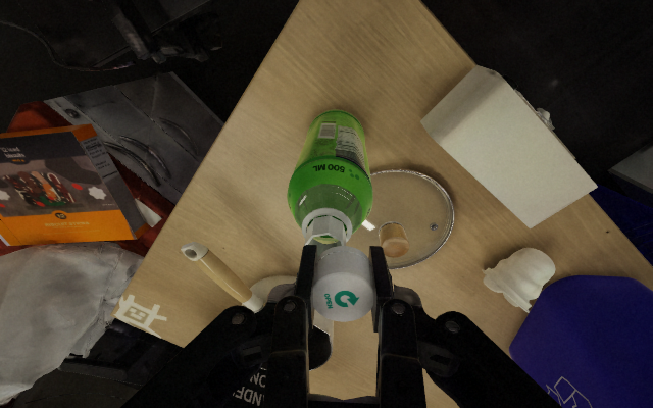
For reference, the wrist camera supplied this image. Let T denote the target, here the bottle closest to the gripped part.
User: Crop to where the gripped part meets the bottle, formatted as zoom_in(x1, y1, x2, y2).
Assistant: zoom_in(280, 190, 410, 320)
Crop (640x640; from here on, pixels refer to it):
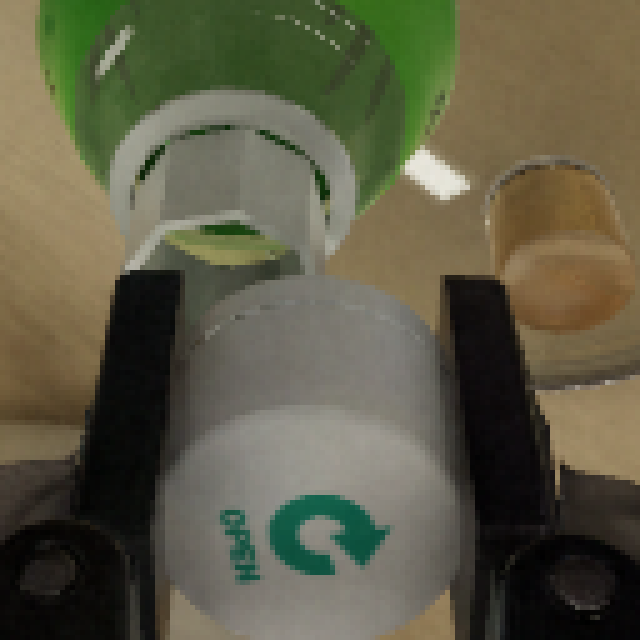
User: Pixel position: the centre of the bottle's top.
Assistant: (223, 291)
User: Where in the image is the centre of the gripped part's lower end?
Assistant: (310, 390)
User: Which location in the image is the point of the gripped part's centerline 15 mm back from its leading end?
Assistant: (310, 492)
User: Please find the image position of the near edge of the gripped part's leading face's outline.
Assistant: (319, 272)
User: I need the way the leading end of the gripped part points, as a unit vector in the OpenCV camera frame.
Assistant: [0.06, -0.43, 0.90]
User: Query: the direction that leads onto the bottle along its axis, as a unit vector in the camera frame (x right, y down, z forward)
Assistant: [0.06, -0.53, 0.85]
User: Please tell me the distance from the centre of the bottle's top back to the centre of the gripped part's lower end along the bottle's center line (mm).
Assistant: 19.2
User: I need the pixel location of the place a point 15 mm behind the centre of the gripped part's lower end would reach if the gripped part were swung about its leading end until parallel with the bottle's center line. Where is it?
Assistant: (308, 505)
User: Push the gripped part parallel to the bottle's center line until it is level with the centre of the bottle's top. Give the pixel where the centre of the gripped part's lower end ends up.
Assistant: (312, 270)
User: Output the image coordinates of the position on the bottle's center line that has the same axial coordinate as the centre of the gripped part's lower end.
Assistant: (212, 411)
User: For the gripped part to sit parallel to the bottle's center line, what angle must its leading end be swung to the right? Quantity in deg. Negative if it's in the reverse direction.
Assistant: 0
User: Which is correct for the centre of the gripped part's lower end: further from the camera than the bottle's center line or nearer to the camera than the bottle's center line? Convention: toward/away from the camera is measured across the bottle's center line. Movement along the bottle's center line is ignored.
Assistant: nearer
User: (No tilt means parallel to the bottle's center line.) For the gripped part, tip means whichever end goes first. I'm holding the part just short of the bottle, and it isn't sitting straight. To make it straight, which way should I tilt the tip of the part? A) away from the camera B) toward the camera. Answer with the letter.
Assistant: B
